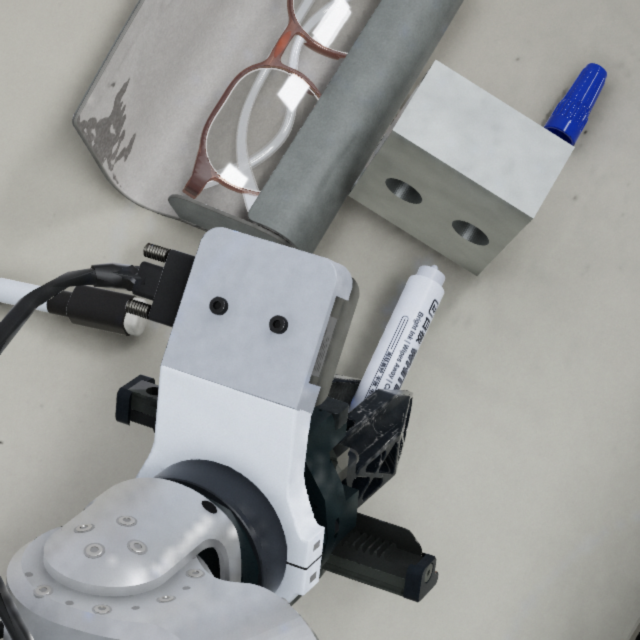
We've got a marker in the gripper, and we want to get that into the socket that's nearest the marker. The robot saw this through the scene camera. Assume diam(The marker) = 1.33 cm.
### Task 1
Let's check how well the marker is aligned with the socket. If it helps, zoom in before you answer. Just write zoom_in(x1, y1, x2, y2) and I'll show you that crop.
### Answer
zoom_in(320, 150, 590, 420)
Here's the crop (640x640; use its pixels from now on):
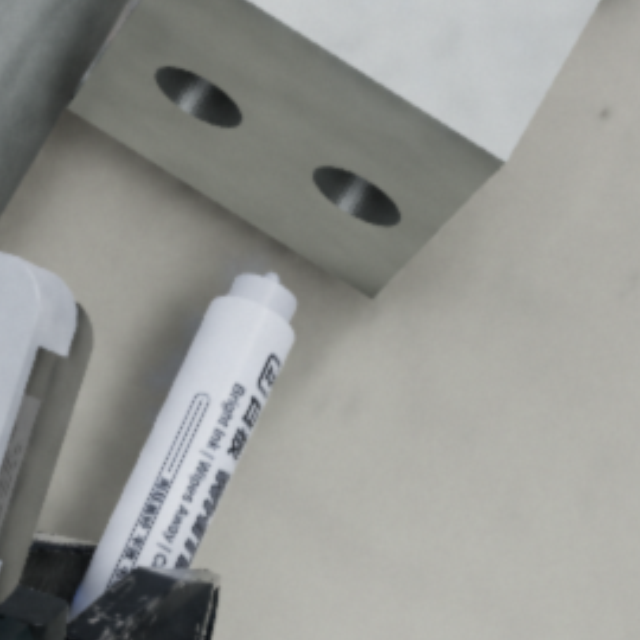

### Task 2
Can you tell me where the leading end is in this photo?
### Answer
(274, 273)

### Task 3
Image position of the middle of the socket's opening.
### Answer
(356, 196)

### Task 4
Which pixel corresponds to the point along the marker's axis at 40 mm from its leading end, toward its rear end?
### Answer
(167, 504)

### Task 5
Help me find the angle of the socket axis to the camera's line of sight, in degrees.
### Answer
68°

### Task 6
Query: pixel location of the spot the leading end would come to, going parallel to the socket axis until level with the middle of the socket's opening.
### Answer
(338, 166)

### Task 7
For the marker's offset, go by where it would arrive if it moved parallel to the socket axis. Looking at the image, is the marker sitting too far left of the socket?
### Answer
Yes

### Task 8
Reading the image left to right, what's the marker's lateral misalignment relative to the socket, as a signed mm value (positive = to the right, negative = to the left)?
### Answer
-4.6 mm

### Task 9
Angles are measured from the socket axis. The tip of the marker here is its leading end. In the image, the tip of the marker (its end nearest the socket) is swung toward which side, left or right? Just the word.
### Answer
left

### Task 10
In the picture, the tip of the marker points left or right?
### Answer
left

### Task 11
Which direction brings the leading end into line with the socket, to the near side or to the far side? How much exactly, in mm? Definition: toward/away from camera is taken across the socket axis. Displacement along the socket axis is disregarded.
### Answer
Far side, 6.3 mm

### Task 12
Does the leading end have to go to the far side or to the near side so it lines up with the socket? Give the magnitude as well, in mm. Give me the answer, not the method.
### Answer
Far side, 6.3 mm

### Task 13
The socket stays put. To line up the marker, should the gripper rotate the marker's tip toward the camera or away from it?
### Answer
Rotate the tip 2° toward the camera.

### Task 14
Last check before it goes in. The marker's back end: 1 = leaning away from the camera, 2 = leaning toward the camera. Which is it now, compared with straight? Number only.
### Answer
2
